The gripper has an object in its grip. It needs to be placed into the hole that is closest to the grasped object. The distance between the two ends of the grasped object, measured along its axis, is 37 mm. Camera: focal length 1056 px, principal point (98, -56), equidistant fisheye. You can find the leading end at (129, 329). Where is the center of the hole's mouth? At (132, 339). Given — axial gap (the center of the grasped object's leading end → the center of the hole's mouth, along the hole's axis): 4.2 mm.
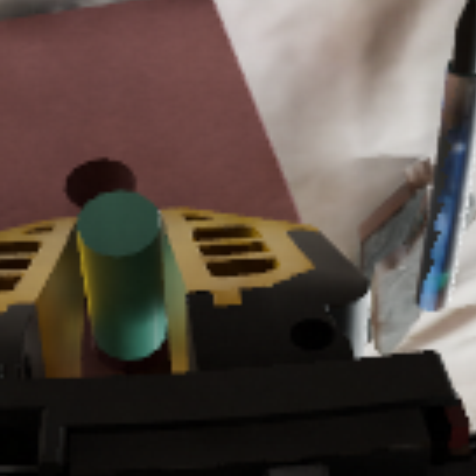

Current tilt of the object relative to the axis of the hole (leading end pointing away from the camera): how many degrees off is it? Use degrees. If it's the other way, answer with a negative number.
4

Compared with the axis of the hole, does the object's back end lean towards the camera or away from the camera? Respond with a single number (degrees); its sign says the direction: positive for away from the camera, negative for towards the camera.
-4
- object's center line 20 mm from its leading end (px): (124, 275)
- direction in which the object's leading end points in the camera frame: [0.07, 0.79, 0.61]
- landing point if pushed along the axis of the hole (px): (130, 340)
